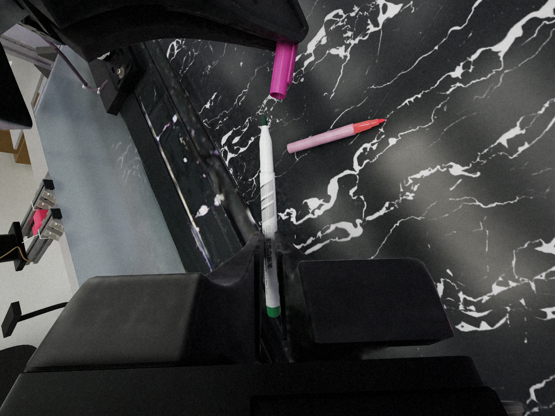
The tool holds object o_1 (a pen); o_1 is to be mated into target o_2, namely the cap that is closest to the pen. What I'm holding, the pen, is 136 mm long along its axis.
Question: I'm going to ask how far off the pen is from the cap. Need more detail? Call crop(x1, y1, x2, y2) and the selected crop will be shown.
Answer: crop(220, 50, 340, 170)
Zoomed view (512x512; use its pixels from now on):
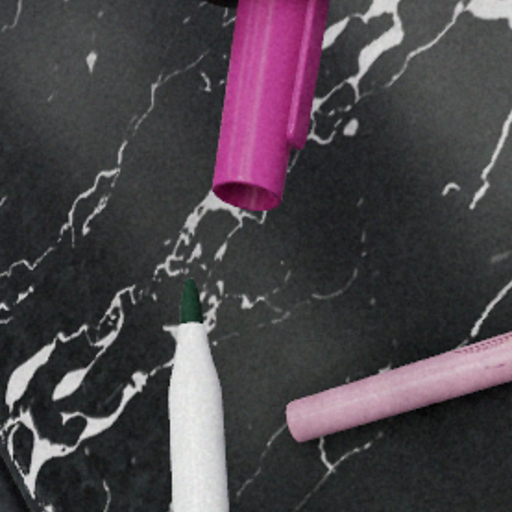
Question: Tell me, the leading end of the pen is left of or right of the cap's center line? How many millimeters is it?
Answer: Left, 7 mm
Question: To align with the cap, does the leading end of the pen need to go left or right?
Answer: Right
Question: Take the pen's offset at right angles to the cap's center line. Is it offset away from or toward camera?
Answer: Toward
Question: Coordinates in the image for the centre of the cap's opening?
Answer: [246, 196]
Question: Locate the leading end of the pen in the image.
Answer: [189, 278]
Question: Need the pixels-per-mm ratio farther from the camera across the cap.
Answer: 2.5
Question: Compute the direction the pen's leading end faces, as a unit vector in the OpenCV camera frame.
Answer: [-0.04, -0.99, -0.13]
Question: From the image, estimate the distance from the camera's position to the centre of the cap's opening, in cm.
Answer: 16.1 cm
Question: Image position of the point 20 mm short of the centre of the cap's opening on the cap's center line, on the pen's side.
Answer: [225, 330]
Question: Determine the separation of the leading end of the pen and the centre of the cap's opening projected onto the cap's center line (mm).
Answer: 15 mm
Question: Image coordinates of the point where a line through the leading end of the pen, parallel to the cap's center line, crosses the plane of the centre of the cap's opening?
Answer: [205, 173]
